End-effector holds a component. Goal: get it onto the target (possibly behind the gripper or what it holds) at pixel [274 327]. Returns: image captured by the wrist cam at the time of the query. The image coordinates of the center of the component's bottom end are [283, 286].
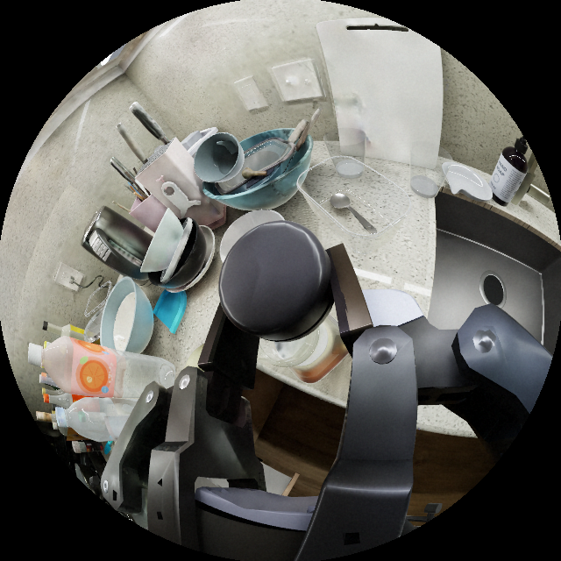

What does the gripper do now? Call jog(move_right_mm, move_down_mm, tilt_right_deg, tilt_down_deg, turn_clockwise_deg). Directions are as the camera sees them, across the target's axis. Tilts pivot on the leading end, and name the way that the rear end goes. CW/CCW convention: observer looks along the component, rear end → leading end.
jog(-11.6, 10.9, 6, 0, 0)
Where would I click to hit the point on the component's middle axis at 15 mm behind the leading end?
[262, 270]
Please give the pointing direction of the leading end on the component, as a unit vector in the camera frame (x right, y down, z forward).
[0.42, 0.35, 0.83]
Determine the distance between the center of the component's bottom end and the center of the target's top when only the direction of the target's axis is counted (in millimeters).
22.1 mm
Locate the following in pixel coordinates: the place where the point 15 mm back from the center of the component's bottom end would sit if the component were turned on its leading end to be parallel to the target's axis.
[267, 269]
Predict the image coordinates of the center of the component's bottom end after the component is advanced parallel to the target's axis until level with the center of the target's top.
[298, 302]
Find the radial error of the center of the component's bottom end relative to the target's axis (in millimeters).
16.0 mm
